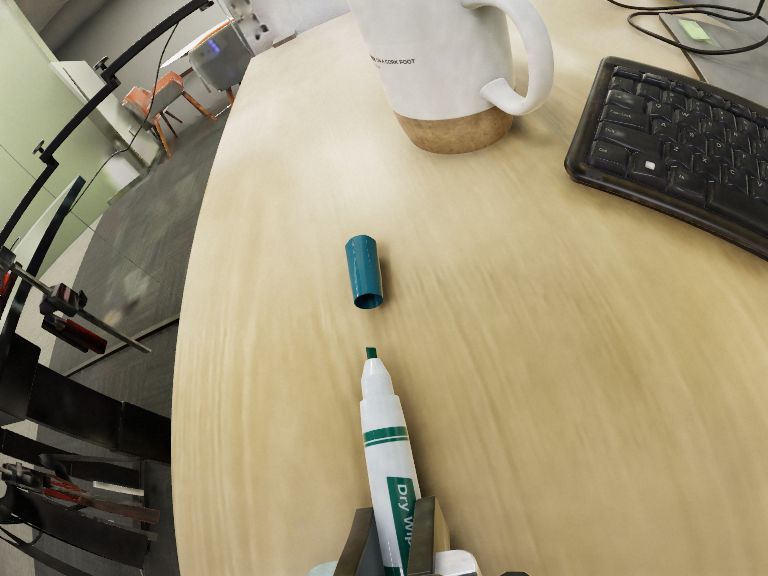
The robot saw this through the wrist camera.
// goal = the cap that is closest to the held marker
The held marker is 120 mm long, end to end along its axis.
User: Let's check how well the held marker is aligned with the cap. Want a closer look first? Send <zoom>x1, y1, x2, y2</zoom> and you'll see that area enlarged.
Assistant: <zoom>280, 250, 450, 420</zoom>
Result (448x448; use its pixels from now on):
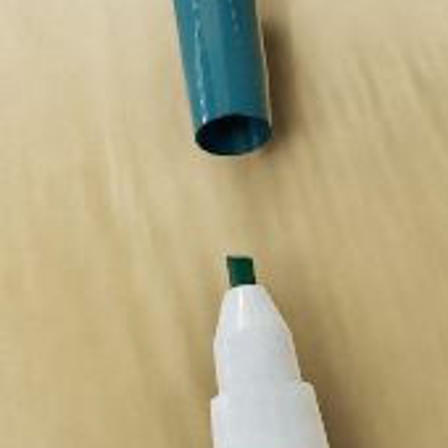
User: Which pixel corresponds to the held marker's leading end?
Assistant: (236, 251)
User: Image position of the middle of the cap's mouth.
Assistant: (233, 135)
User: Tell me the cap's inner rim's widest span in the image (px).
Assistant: 73 px
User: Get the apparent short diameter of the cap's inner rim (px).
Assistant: 40 px
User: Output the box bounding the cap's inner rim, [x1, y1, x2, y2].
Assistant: [197, 114, 269, 155]
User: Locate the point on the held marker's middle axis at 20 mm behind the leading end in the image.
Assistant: (255, 369)
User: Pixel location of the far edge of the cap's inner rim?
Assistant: (235, 154)
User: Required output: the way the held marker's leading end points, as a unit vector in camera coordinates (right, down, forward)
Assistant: [-0.16, -0.83, 0.53]
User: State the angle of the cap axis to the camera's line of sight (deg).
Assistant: 56 degrees
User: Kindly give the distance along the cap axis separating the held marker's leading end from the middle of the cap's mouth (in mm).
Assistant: 24.8 mm
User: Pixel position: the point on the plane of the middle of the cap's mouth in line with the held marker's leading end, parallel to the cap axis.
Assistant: (219, 124)
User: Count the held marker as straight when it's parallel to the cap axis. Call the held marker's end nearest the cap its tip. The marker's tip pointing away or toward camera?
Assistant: toward
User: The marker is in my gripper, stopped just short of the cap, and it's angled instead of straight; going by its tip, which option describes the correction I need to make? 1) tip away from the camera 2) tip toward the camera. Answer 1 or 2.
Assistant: 1
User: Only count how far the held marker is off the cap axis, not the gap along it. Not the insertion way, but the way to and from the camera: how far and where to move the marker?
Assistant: 3.9 mm farther from the camera
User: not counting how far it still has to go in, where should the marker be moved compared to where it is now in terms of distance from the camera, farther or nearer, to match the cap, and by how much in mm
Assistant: farther, 3.9 mm
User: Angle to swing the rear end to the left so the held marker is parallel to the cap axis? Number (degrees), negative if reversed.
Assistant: 1
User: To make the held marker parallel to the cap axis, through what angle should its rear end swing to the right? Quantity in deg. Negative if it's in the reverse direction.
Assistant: -1
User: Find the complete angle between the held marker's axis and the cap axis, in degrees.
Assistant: 3 degrees
